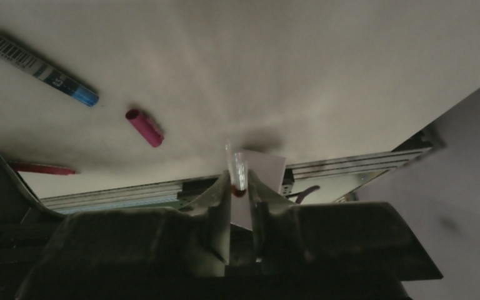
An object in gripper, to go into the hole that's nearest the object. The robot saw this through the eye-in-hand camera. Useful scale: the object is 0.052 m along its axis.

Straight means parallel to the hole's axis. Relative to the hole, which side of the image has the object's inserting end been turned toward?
Left
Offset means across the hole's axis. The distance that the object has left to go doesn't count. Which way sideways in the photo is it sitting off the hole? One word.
right
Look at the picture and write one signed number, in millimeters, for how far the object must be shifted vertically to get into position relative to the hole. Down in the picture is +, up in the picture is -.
-2.1 mm
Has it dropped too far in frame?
Yes
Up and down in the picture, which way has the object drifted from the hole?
Down
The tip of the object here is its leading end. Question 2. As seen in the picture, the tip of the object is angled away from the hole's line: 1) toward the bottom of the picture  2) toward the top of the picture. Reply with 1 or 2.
1
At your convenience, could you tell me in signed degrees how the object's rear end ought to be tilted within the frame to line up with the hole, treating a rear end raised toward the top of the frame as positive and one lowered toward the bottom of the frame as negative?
-16°
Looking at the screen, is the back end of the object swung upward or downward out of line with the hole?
upward
